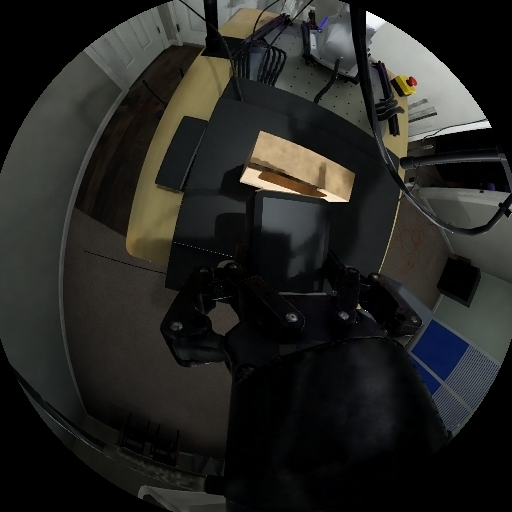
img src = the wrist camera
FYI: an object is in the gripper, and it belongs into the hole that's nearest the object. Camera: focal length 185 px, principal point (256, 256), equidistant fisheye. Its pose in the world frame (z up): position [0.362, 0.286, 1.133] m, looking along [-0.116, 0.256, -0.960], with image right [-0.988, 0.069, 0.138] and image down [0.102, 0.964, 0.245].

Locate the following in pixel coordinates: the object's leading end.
(288, 195)

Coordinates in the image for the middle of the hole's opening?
(291, 185)

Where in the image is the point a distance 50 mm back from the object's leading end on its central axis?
(284, 249)

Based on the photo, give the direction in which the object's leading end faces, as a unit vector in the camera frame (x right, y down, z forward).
[0.06, -0.99, -0.14]

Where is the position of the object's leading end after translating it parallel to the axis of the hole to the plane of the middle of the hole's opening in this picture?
(293, 178)

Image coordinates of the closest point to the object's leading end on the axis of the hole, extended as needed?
(287, 200)

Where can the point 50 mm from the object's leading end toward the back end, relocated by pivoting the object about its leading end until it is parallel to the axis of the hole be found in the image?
(272, 247)

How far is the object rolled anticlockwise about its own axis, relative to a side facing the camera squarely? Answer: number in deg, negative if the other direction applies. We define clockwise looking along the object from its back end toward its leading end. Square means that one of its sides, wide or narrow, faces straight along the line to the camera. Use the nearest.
-20

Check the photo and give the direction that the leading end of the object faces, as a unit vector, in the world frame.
[-0.15, -0.98, -0.10]

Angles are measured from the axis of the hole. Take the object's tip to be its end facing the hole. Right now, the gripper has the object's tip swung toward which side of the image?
Left

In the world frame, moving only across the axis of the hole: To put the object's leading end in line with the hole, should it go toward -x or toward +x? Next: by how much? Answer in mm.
-x, 9 mm

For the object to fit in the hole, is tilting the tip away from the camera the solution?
No

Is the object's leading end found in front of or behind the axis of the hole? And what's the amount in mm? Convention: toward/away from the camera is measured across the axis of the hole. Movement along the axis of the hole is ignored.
Can't tell exactly from this view: probably between 46 mm in front and 24 mm in front. A closer look or another angle would help.

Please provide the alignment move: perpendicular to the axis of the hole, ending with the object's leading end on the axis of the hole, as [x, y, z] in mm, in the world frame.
[-8.7, 3.2, -30.5]

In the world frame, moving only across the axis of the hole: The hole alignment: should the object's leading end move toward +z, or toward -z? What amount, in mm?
Can't tell exactly from this view: probably between 42 mm -z and 28 mm -z. I'd look again from closer, or from another side.

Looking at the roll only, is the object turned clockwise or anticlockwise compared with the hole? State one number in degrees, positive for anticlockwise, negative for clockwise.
0
